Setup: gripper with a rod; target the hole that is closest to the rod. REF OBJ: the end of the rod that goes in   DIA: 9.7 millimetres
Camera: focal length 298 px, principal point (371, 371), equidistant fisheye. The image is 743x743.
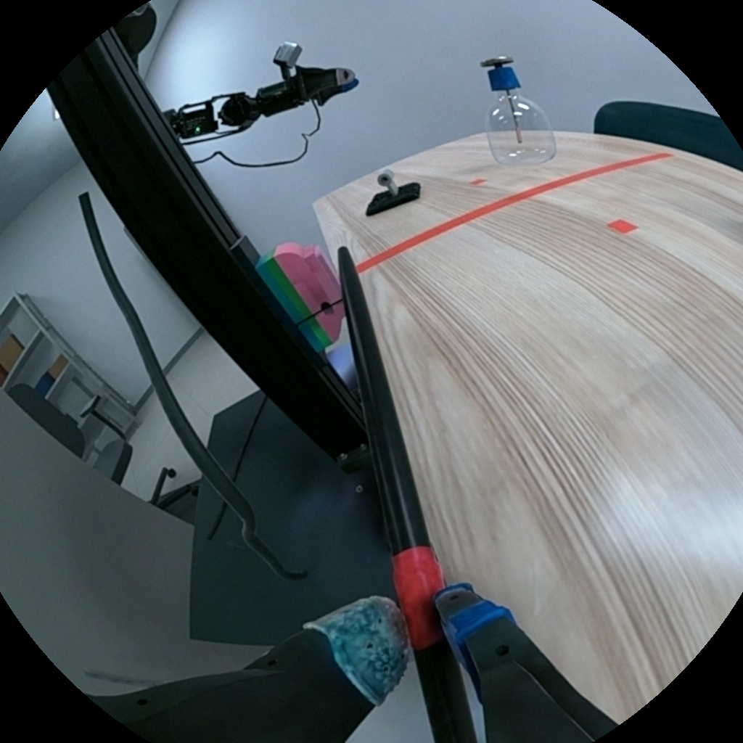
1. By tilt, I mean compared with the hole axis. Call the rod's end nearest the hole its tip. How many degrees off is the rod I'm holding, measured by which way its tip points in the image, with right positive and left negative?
-20°
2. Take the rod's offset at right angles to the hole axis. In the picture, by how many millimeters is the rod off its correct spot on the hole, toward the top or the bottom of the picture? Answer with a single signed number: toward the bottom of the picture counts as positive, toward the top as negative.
-6 mm
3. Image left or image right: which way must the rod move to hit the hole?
Image left
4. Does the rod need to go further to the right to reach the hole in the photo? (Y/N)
N
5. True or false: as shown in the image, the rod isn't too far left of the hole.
True
